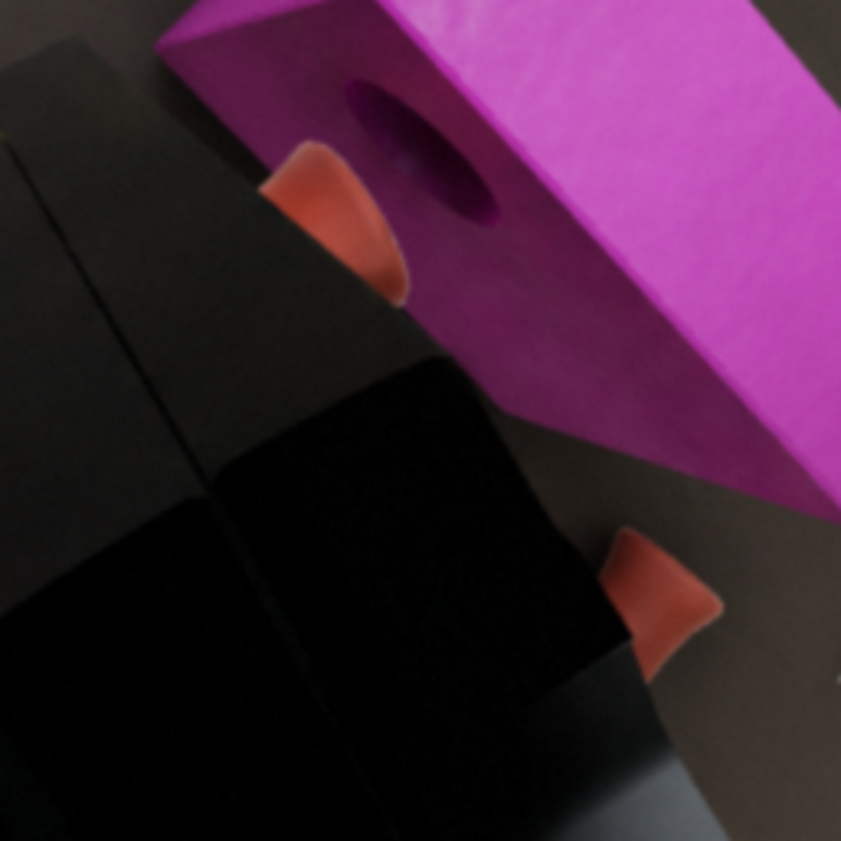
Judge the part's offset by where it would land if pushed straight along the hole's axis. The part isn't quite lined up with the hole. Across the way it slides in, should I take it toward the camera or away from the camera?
toward
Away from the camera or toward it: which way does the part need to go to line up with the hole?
toward
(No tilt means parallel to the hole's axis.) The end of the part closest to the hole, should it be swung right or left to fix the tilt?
It should be swung left.
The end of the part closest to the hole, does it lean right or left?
It leans right.
